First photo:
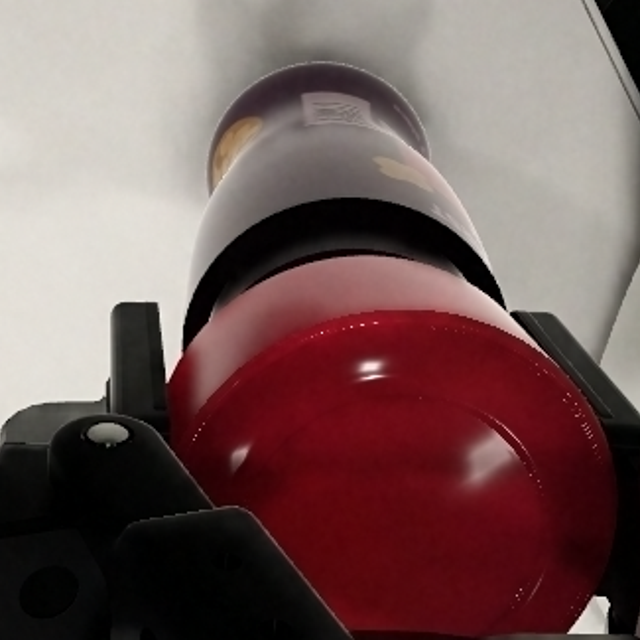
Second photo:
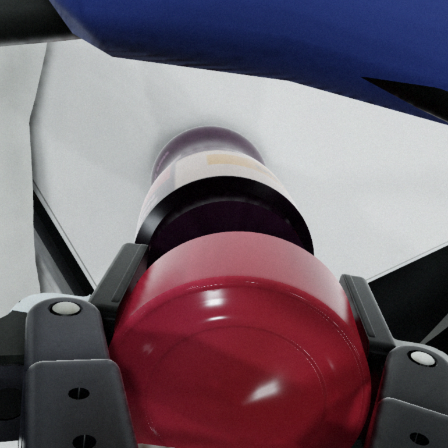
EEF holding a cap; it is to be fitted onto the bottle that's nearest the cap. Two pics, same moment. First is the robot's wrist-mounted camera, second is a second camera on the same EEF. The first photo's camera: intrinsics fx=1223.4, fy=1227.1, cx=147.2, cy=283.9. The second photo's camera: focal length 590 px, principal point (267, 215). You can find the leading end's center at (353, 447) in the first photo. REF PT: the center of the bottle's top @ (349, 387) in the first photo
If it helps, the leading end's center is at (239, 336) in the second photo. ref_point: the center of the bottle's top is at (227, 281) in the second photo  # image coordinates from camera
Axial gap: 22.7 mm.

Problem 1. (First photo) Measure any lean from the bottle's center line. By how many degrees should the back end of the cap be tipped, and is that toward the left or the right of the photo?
7°, toward the left.
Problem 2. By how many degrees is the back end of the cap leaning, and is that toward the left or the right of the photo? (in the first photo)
7°, toward the right.
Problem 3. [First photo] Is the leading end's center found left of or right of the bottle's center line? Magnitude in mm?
Left, 1 mm
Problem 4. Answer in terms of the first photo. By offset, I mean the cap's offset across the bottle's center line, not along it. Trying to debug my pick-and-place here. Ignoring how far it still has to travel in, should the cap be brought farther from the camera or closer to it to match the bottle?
Farther
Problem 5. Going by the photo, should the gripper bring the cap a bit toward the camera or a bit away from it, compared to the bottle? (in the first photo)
A bit away from the camera, 3 mm.
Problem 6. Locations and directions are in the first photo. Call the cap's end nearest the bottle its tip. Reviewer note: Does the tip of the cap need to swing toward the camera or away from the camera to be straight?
The tip needs to swing 4° toward the camera.
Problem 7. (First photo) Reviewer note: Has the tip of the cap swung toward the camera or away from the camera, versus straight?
The tip has swung 4° away from the camera.
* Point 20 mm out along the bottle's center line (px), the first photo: (359, 458)
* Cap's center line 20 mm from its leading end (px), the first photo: (387, 525)
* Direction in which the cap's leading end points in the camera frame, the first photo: [-0.02, -0.30, 0.95]
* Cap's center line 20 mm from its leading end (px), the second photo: (236, 395)
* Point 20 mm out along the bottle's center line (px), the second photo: (234, 317)
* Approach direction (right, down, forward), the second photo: [-0.13, -0.29, 0.95]
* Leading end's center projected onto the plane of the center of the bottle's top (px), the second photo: (231, 293)
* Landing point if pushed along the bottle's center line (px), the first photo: (342, 366)
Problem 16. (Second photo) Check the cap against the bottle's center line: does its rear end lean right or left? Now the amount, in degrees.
Left, 7 degrees
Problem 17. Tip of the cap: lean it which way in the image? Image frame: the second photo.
Left
